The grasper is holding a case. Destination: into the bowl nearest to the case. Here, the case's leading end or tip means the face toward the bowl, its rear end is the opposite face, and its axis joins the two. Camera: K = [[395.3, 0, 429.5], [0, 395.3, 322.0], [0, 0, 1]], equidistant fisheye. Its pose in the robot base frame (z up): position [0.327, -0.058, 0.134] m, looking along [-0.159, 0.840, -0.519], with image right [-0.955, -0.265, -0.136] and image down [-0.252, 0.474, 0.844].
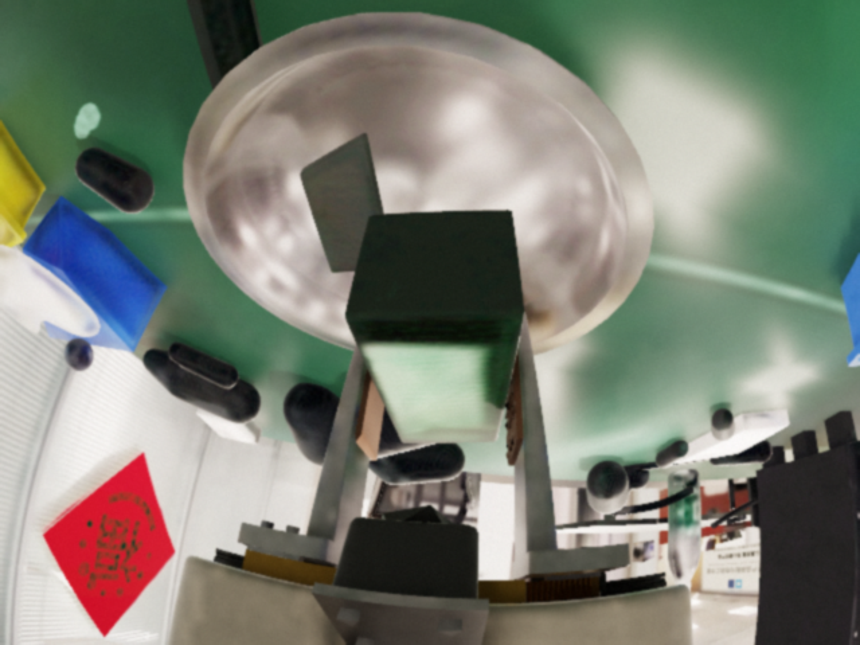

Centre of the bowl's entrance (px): [403, 261]
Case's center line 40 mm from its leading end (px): [443, 398]
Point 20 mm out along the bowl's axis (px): [394, 302]
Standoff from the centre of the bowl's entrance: 11 mm
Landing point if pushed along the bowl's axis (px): [450, 287]
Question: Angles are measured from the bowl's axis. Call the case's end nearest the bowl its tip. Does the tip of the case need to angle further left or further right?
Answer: Further right
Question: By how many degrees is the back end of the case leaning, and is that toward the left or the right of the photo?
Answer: 4°, toward the right.
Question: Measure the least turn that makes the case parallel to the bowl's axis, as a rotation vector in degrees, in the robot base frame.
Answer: [-5, 3, 0]
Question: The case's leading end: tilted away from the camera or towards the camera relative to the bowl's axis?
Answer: Away
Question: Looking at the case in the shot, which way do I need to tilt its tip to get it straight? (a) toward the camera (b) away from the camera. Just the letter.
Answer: a
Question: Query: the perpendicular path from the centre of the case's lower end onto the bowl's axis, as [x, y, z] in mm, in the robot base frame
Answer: [22.3, -8.3, 0.0]
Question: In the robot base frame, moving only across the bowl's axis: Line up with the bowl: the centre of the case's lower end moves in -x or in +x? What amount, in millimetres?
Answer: +x, 22 mm
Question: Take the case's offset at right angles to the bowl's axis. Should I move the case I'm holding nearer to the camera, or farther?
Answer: I should move it nearer.
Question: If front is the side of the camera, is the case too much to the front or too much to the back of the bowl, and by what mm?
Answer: Too much to the back, 12 mm.
